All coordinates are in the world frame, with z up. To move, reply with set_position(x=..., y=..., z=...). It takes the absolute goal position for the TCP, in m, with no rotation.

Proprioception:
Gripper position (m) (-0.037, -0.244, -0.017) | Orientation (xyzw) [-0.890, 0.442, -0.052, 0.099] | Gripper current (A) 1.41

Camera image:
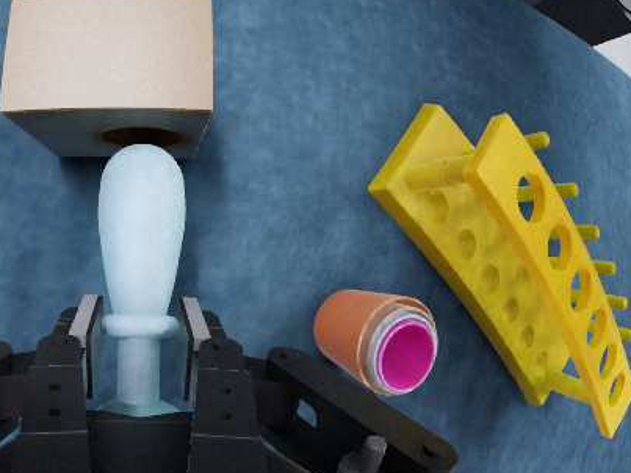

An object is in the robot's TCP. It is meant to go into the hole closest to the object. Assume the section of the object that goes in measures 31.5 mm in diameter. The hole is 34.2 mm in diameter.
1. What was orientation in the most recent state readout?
[-0.890, 0.442, -0.052, 0.099]

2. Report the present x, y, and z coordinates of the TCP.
(-0.037, -0.244, -0.017)
